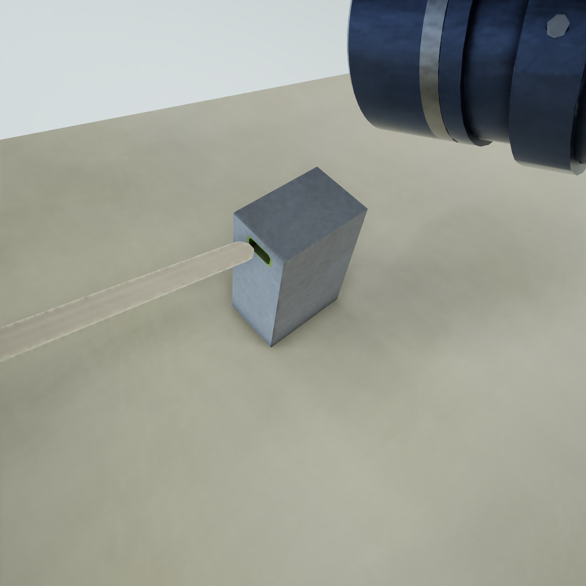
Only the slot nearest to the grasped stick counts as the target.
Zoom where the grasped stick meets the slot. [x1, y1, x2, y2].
[130, 170, 290, 330]
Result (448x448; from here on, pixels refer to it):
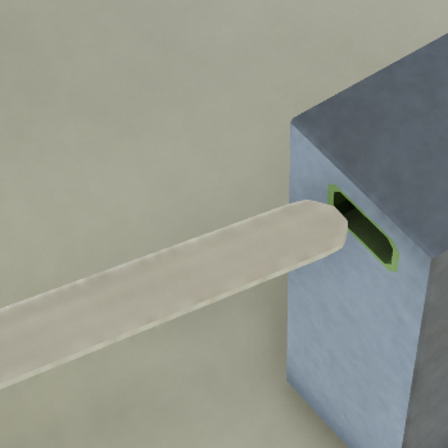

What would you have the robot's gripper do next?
Swing the grasped stick's rear end 8° down in the image and 15° away from the camera, pivoting on its leading end. Twist it 5° counterclockwise, as seen from its rear end. Move the grasped stick 2.2 mm down in the image and 5.3 mm away from the camera. Then guide it straight in.
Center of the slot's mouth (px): [362, 227]
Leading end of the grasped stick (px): [338, 218]
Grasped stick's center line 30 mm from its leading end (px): [99, 309]
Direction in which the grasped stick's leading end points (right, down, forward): [0.67, -0.34, 0.66]
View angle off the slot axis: 65°

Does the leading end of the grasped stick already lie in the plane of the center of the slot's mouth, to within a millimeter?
No
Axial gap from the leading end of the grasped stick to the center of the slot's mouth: 4.3 mm
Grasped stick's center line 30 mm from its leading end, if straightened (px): [94, 364]
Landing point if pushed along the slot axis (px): [369, 199]
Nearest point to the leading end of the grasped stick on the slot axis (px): [332, 246]
